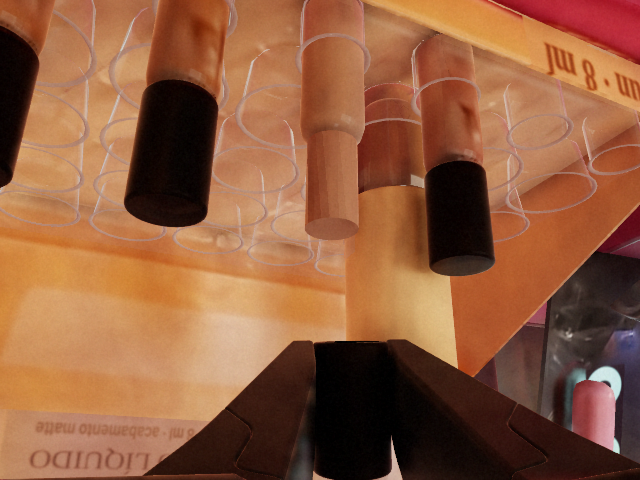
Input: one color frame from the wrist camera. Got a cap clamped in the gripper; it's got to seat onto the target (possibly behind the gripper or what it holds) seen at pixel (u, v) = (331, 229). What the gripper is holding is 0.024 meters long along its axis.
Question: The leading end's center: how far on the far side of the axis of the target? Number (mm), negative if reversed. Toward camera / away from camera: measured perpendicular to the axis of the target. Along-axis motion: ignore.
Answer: 4.3
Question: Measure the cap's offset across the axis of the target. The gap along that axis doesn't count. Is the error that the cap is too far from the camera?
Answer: Yes
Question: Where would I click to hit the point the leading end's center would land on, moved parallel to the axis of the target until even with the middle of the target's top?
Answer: (349, 237)
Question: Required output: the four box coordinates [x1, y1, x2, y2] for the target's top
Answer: [304, 217, 358, 240]
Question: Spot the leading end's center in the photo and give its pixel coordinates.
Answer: (350, 341)
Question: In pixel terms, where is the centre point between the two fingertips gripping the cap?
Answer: (343, 366)
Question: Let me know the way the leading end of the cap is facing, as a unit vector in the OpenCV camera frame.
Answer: [-0.01, -0.99, 0.16]
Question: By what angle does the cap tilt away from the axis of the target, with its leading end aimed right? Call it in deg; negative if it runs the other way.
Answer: -1
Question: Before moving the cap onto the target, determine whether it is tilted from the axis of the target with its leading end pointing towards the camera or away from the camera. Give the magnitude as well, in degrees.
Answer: towards, 15 deg
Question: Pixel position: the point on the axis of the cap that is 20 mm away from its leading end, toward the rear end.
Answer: (352, 449)
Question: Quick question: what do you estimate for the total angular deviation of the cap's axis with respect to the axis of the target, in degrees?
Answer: 15 deg
